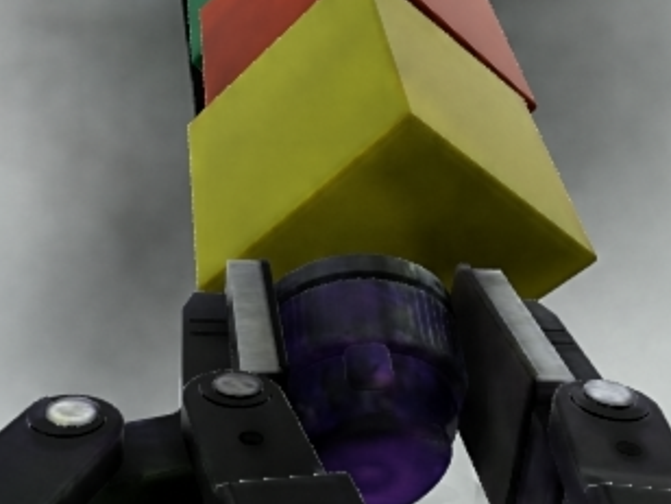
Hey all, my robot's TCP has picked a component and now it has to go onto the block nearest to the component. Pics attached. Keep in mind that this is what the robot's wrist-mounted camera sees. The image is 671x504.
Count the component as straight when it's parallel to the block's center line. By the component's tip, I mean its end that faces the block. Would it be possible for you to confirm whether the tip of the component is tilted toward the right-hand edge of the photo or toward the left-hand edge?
It is tilted toward the right-hand edge.
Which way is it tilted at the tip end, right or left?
right
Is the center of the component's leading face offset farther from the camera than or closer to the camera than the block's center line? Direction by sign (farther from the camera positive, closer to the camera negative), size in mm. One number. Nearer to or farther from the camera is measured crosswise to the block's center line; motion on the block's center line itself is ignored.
-7.3
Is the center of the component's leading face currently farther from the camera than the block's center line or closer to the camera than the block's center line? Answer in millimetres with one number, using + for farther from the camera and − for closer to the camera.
-7.3
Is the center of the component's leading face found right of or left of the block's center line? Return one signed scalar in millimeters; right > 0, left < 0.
-8.8
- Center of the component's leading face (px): (352, 322)
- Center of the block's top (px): (397, 277)
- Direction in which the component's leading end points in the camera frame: [0.01, -0.69, 0.73]
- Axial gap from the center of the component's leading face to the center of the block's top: 14.6 mm
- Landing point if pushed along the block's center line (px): (339, 259)
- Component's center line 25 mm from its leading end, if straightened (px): (379, 451)
